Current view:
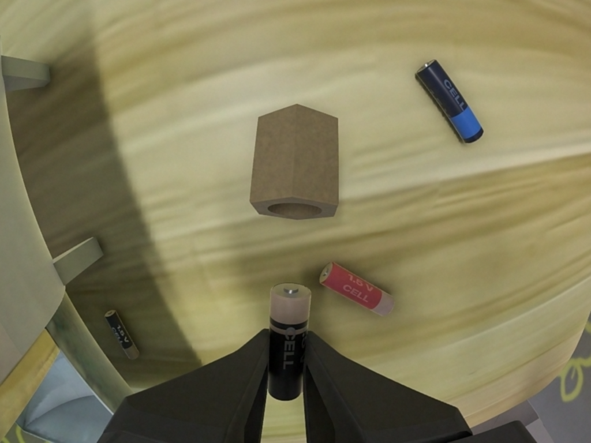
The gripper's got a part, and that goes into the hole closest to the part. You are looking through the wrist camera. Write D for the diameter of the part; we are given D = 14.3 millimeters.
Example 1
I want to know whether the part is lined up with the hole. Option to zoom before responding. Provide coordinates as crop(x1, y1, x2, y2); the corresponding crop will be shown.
crop(170, 153, 460, 443)
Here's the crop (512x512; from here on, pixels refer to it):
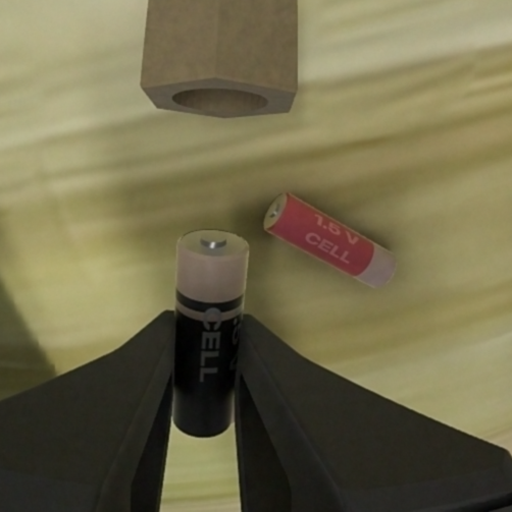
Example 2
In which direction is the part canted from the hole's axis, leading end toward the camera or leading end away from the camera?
Toward
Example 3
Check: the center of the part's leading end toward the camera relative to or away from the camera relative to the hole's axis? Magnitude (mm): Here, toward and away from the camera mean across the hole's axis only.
0 mm
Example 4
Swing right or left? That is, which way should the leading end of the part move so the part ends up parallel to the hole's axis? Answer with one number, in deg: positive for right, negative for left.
-1
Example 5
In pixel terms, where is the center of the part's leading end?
(213, 237)
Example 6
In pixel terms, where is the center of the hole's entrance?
(220, 101)
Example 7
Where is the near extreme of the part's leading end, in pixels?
(212, 252)
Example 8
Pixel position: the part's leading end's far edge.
(214, 223)
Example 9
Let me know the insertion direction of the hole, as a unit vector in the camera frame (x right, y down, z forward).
[0.05, -0.98, 0.20]
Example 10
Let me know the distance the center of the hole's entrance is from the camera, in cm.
10.2 cm
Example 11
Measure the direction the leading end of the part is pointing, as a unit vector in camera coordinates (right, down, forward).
[0.06, -0.98, -0.19]
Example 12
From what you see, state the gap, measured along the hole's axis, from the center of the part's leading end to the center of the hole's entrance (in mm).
28
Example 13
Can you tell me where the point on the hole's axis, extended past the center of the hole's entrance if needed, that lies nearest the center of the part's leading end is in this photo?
(213, 237)
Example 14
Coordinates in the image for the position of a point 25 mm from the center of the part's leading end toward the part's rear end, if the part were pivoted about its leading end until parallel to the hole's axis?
(208, 358)
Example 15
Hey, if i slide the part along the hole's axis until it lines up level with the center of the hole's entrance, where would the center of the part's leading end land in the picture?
(220, 101)
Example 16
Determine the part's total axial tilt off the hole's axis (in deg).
22
